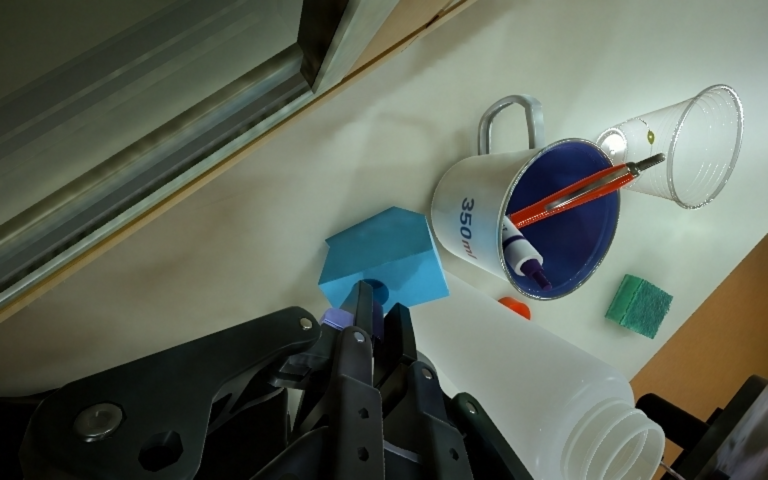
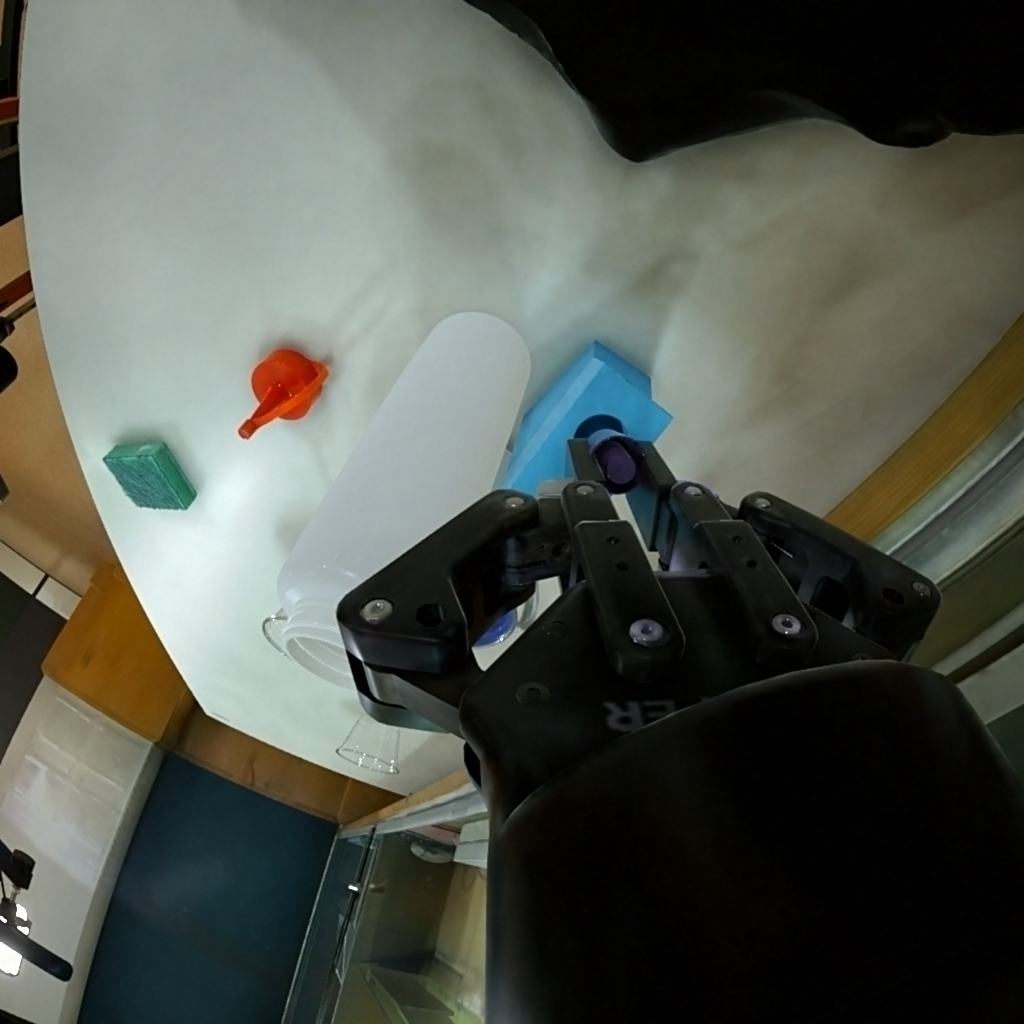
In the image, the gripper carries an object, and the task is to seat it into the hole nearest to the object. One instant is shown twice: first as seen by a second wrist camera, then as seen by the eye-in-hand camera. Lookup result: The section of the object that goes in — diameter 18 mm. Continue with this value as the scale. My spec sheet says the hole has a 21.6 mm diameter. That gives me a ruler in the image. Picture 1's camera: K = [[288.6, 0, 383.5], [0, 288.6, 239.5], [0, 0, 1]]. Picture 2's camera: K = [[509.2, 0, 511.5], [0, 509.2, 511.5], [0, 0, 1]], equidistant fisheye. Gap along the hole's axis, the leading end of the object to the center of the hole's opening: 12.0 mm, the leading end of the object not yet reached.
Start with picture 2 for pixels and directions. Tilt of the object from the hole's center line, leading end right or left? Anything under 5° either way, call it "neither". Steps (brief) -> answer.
Leading end at (605, 450)
20 mm back along its center line: (616, 463)
If it were straight, that would be at (613, 465)
The difference has a component of 2.8 px right
At about 3.15 px/mm, that's 2.8 / 3.15 = 0.9 mm
Its back end leans asin(0.9 / 20) = 3° that way, so its leading end points left
Answer: neither
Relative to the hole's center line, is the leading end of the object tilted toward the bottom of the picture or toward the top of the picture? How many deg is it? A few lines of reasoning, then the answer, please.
Leading end at (605, 450)
20 mm back along its center line: (616, 463)
If it were straight, that would be at (613, 465)
The difference has a component of 2.1 px toward the top of the picture
At about 3.1 px/mm, that's 2.1 / 3.1 = 0.7 mm
Its back end leans asin(0.7 / 20) = 2° that way, so its leading end points toward the bottom of the picture
Answer: Down, 2°
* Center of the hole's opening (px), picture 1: (369, 294)
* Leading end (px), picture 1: (368, 309)
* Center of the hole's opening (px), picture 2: (601, 442)
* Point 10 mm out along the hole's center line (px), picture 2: (605, 449)
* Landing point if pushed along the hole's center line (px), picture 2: (601, 443)
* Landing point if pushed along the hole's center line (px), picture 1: (370, 294)
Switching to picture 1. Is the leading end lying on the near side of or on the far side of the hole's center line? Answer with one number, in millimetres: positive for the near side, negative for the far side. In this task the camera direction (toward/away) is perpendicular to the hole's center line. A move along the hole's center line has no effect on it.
0.0
